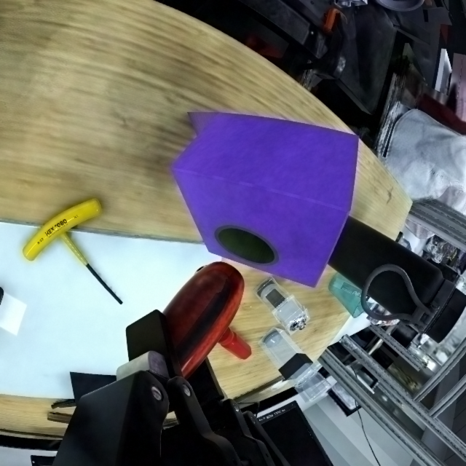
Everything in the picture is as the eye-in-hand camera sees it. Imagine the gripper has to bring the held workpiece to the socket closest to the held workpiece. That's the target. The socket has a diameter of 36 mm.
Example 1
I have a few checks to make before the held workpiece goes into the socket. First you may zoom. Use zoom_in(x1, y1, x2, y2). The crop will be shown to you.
zoom_in(110, 210, 300, 400)
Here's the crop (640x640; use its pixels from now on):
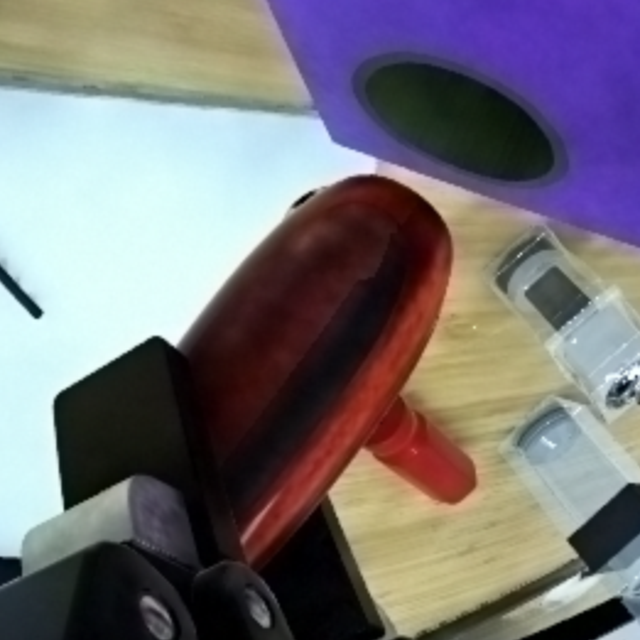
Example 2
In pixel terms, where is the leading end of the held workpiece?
x=409, y=202
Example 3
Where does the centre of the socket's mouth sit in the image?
x=457, y=126
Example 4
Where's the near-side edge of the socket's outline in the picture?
x=479, y=81
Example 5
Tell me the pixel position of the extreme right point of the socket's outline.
x=550, y=170
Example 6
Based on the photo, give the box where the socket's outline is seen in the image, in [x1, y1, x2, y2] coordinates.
[365, 63, 553, 180]
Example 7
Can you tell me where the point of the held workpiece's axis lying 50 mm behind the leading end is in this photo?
x=237, y=437
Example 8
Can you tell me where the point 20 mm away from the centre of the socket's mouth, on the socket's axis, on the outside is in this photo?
x=410, y=225
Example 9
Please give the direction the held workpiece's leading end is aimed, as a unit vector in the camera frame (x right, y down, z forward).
[0.53, -0.67, 0.52]
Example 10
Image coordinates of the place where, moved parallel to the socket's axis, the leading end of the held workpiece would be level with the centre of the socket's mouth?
x=442, y=134
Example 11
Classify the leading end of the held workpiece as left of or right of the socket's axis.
left
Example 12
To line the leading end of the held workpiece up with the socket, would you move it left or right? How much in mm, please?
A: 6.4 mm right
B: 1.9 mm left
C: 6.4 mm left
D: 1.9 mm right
D
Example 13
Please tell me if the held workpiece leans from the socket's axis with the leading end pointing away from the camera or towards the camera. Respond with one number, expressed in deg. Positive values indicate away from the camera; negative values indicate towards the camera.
6
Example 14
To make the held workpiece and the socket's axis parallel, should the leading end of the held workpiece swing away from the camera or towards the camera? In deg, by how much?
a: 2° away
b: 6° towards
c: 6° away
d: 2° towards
b
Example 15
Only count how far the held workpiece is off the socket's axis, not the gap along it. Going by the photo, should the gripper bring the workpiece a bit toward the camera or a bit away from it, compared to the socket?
A bit toward the camera, 6.2 mm.
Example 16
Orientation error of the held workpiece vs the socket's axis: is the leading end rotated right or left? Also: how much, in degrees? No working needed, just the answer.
right, 9°
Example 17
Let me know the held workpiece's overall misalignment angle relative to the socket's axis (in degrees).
10°
